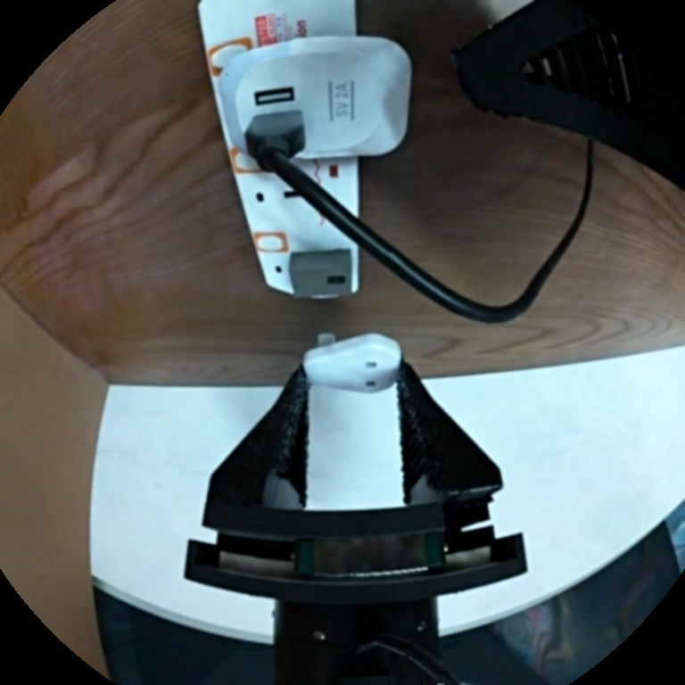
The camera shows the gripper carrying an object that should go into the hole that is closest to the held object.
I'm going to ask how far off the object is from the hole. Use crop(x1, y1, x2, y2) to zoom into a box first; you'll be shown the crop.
crop(260, 250, 410, 400)
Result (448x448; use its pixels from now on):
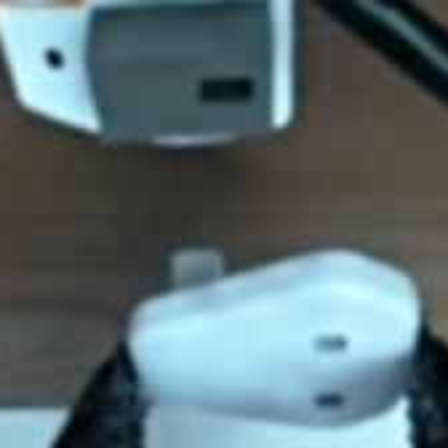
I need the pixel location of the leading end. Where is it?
(198, 253)
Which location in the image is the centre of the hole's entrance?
(225, 90)
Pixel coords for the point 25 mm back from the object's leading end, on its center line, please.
(193, 376)
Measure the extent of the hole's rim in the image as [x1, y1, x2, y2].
[197, 77, 253, 103]
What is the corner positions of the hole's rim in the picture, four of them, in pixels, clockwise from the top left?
(197, 79), (253, 77), (253, 101), (199, 103)
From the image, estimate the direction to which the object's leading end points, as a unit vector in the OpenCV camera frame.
[0.00, -0.82, 0.58]
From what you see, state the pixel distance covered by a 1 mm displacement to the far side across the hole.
3.6
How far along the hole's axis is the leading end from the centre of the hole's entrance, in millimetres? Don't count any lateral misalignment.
33.8 mm
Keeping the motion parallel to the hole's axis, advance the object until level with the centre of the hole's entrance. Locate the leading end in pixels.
(198, 115)
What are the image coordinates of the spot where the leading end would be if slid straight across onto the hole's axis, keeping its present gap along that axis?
(229, 229)
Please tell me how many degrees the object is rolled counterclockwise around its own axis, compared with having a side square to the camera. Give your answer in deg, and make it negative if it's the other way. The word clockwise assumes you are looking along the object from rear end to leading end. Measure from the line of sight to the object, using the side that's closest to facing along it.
8.1
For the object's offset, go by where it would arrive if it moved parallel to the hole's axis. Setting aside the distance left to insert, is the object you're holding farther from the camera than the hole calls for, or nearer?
Farther
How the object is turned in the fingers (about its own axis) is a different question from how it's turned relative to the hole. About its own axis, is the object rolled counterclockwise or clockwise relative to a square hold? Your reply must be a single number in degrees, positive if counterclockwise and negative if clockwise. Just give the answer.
1.7
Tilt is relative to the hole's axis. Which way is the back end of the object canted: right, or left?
It's canted left.
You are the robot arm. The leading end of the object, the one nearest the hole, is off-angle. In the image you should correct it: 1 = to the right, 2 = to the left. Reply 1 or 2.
2
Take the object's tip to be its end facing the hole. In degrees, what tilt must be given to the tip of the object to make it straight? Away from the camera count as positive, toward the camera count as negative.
-2.8°
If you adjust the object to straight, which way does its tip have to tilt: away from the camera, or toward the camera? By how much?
Toward the camera, 2.8 degrees
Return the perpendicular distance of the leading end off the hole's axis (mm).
9.1 mm
